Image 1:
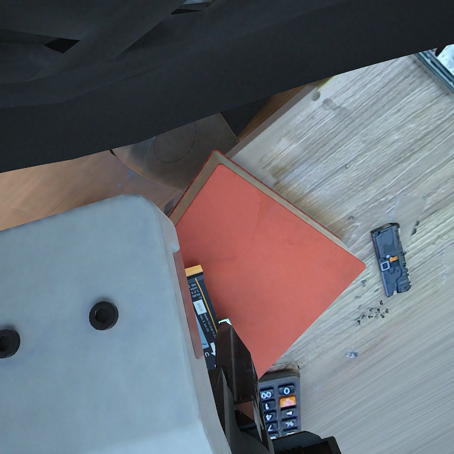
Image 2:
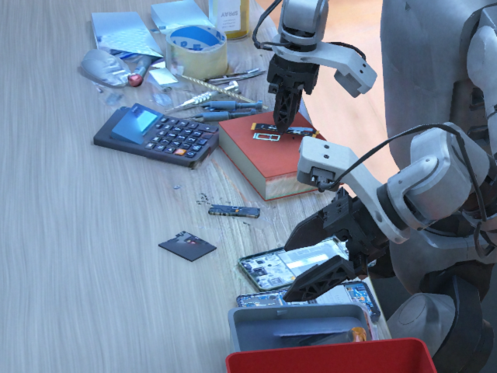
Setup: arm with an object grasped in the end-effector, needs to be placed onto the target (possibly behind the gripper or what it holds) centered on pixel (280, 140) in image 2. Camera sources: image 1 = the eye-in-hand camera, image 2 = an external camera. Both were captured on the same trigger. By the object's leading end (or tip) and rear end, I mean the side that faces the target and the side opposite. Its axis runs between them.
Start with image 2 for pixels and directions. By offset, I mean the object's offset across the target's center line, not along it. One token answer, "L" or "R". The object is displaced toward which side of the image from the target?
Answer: R
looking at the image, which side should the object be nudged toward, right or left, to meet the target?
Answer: left
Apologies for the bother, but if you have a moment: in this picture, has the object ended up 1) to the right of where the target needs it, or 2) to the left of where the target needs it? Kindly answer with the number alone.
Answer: 1
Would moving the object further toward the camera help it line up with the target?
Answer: Yes
